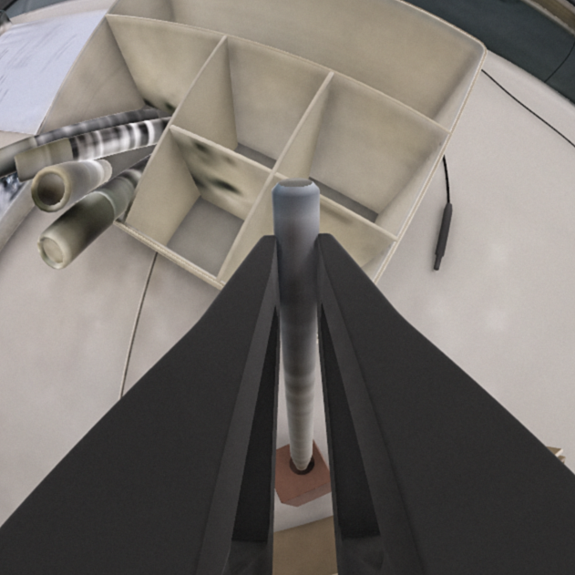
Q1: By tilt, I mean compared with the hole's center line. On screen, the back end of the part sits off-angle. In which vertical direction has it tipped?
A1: Up
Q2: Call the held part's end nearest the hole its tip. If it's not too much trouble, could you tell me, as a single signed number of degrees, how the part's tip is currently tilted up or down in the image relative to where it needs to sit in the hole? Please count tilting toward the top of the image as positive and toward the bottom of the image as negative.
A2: -11°
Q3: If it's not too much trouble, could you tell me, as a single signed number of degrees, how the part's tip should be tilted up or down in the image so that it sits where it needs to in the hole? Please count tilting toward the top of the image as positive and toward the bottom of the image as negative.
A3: +11°
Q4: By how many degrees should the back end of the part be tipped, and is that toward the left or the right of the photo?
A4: 10°, toward the left.
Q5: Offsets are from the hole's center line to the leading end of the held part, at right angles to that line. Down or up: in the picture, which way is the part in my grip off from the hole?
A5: down
